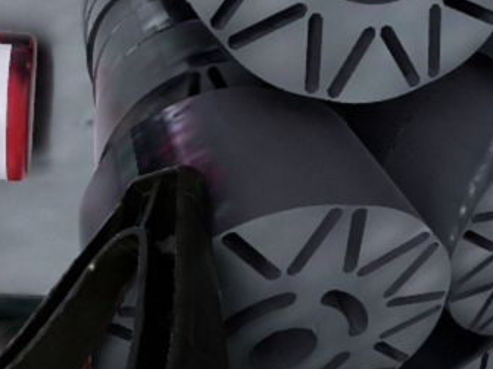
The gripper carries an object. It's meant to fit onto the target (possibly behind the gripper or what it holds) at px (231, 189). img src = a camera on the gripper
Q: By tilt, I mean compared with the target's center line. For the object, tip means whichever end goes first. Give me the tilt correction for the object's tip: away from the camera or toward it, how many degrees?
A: Away from the camera, 7°
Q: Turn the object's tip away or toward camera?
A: away
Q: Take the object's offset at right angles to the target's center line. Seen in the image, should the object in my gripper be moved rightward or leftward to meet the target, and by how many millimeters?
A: Rightward, 3.2 mm
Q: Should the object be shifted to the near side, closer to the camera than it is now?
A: No
